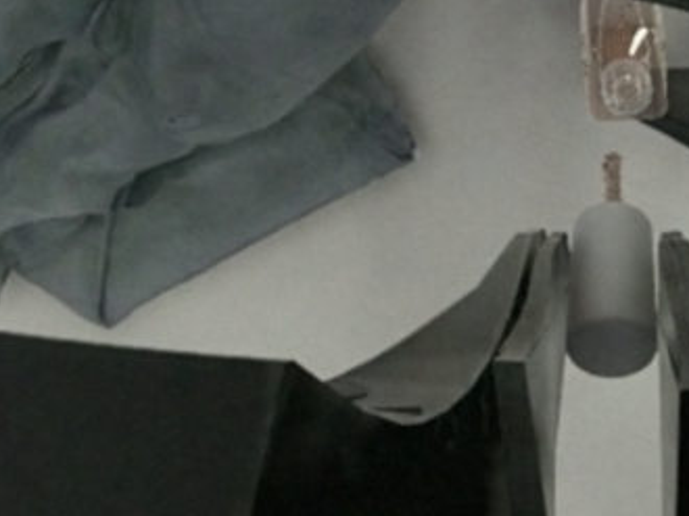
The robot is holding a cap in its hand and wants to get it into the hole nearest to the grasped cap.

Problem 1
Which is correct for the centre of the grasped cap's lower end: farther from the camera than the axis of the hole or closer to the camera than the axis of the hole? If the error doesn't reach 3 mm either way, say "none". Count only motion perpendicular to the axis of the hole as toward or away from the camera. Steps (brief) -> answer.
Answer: Leading end at (612, 157), hole at (626, 95)
Gap along the axis ≈ 21.0 mm
Pushed straight in, it lands at (612, 111)
Its miss has a component of 15.4 px farther from the camera
Scale that way ≈ 3.91 px/mm
Offset = 15.4 / 3.91 = 3.9 mm
=> Farther

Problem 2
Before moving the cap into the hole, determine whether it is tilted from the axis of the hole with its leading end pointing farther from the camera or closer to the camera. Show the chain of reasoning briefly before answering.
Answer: Leading end at (612, 157)
50 mm back along its center line: (611, 332)
If it were straight, that would be at (612, 318)
The difference has a component of 14.4 px farther from the camera
At about 4.65 px/mm, that's 14.4 / 4.65 = 3.1 mm
Its rear end leans asin(3.1 / 50) = 4° that way, so its leading end points closer to the camera
=> Closer
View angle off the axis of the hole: 26°
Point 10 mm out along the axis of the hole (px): (627, 116)
